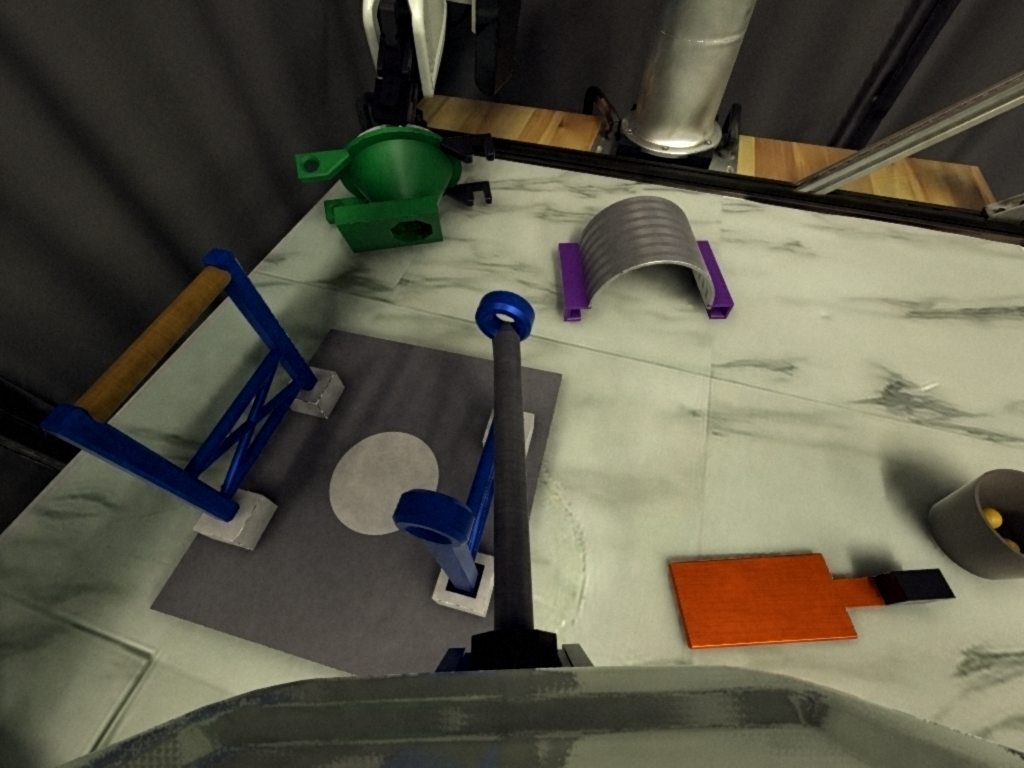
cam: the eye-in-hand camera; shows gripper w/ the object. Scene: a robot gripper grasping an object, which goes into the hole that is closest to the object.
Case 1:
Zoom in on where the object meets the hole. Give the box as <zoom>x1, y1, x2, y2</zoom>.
<zoom>460, 280, 560, 380</zoom>
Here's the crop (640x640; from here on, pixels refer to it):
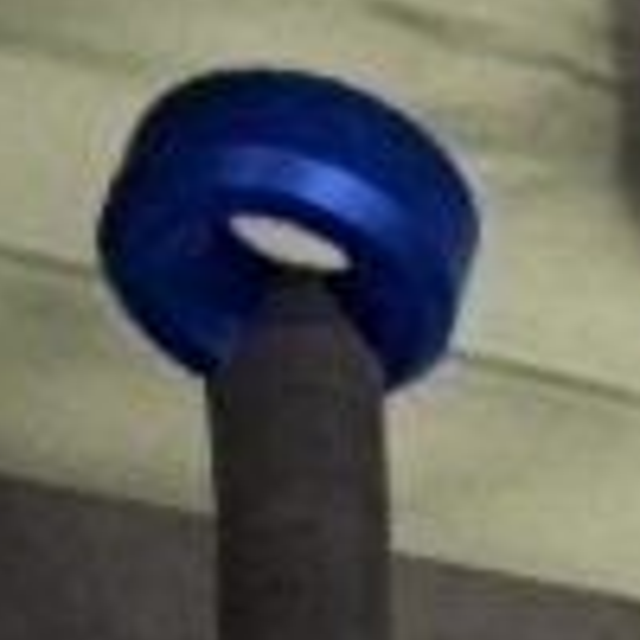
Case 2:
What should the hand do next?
Swing the object's back end 15° left and 6° away from the camera, pivoting on its leading end. Move the object 0.17 cm left and 0.47 cm away from the camera. Then guide it straight in.
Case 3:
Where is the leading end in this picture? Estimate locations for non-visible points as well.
(297, 286)
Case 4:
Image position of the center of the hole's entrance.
(267, 301)
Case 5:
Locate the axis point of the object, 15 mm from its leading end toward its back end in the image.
(301, 443)
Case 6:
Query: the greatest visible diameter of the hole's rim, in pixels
220 px
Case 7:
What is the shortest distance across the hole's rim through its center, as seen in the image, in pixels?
140 px
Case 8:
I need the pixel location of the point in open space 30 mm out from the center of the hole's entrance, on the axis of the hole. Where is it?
(154, 620)
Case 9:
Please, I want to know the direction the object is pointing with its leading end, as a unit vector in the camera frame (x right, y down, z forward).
[-0.03, -0.81, 0.58]
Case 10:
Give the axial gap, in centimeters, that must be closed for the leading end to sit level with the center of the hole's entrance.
0.17 cm
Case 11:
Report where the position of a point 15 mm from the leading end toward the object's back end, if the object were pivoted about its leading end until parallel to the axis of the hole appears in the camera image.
(242, 442)
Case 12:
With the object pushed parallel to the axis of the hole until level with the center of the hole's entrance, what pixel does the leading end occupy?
(303, 269)
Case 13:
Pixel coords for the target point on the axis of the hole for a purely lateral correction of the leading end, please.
(261, 317)
